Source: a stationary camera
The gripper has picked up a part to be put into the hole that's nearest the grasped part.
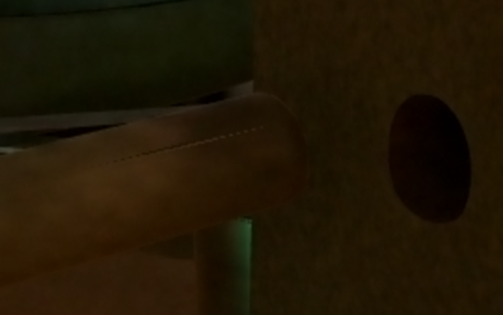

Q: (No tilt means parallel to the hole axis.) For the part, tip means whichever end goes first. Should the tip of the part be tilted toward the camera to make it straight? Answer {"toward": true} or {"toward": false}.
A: {"toward": false}

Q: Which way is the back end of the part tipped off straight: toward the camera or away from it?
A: The back end is tipped away from the camera.

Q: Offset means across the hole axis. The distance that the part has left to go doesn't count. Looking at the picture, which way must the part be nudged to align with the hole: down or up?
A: Down

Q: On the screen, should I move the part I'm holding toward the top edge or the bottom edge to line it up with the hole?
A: bottom

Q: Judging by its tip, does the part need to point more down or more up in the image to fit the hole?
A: down
